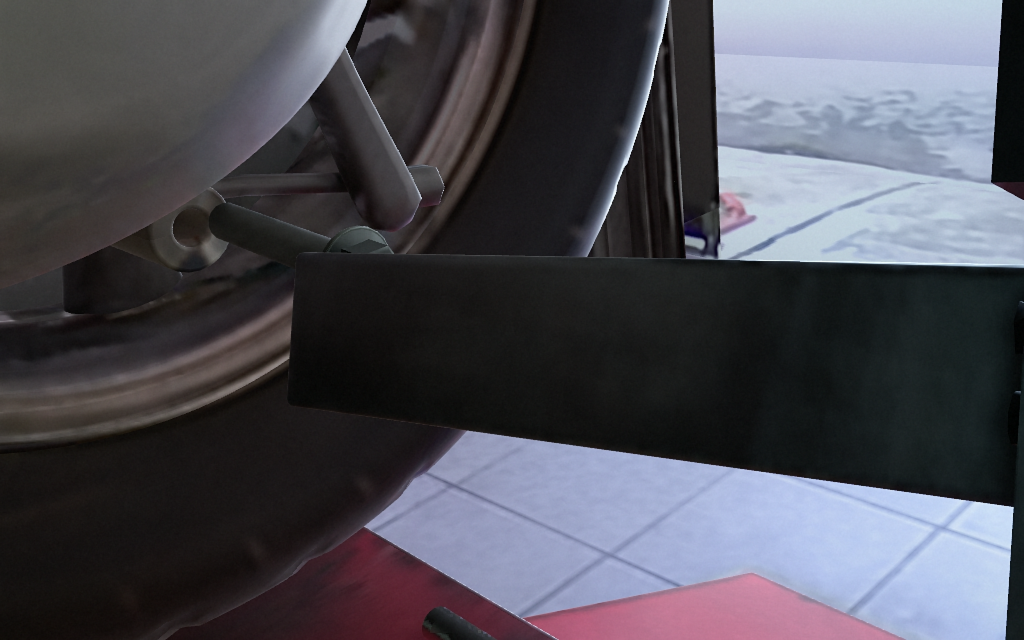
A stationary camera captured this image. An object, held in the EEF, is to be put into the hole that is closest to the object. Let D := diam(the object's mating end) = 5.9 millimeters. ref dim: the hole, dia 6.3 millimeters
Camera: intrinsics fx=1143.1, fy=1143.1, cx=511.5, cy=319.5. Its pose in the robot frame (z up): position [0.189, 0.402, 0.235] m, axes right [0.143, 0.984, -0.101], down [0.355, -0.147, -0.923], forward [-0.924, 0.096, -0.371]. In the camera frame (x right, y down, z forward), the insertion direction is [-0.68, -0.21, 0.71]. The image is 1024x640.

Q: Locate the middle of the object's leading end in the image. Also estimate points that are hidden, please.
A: (223, 220)

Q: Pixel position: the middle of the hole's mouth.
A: (192, 228)

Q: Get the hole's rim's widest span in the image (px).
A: 39 px

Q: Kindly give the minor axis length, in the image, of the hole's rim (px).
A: 36 px

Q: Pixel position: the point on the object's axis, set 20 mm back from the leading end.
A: (295, 247)

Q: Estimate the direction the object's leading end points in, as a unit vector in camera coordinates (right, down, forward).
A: [-0.69, -0.26, 0.67]

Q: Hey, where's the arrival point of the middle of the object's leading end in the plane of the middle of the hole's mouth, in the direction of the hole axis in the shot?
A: (189, 210)

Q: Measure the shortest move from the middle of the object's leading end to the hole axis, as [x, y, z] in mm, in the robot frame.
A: [0.1, -0.2, -3.1]

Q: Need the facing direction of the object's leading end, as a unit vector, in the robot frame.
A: [-0.81, -0.58, 0.06]

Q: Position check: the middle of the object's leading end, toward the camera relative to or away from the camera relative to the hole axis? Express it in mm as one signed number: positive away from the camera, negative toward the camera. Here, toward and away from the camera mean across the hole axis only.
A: -1.4

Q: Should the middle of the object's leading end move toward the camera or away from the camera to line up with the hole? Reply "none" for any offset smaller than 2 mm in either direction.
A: none

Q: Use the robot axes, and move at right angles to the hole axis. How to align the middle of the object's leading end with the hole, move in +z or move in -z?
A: -z

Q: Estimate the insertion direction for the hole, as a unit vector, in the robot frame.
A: [-0.82, -0.57, 0.00]

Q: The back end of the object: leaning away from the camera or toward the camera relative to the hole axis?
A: Away

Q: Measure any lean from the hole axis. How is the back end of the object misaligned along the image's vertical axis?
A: Tilted down
